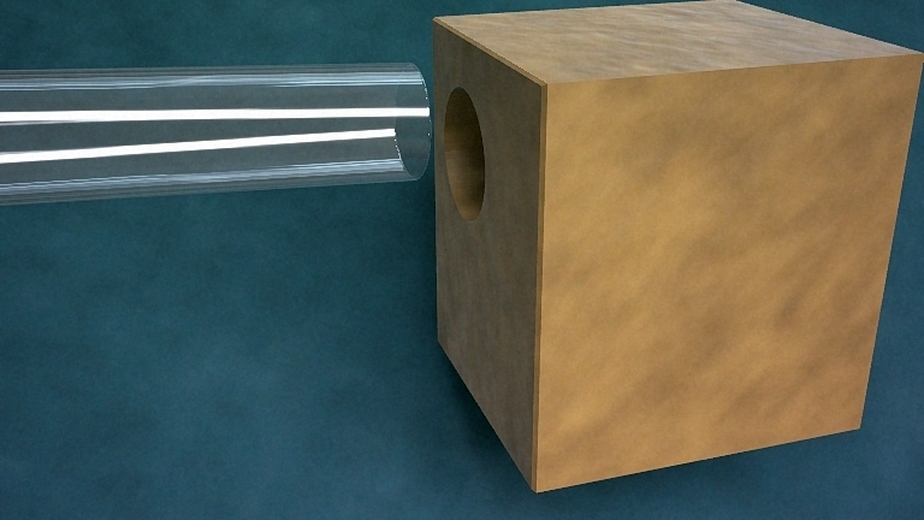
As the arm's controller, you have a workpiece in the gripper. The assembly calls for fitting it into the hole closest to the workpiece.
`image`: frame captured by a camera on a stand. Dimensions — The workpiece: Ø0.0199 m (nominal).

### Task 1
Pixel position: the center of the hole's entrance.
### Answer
x=463, y=155

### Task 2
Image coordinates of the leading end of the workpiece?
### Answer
x=412, y=121

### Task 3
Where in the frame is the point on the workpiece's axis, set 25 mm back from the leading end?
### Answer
x=265, y=127

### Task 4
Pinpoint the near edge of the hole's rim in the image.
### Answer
x=484, y=154

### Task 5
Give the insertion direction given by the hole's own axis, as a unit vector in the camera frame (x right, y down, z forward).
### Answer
[0.95, -0.12, 0.27]

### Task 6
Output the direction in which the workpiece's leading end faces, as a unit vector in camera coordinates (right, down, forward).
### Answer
[0.93, -0.09, 0.35]

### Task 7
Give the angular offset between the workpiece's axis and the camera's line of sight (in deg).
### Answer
72

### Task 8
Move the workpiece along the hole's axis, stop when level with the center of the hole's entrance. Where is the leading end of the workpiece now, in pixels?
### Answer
x=459, y=117

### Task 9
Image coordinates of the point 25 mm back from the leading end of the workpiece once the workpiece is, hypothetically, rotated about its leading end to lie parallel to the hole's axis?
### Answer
x=264, y=135

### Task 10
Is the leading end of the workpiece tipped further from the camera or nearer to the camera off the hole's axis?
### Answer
further

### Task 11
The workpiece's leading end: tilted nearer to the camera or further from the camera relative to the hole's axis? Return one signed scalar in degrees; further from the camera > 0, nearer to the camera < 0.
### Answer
4

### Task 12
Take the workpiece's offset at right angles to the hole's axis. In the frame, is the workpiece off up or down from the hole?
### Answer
up

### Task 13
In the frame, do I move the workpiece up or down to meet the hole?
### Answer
down

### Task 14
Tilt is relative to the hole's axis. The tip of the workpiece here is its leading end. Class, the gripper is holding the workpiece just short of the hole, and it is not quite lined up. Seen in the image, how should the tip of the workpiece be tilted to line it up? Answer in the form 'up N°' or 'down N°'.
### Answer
up 3°

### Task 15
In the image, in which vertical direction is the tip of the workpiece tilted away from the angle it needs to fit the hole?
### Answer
Down
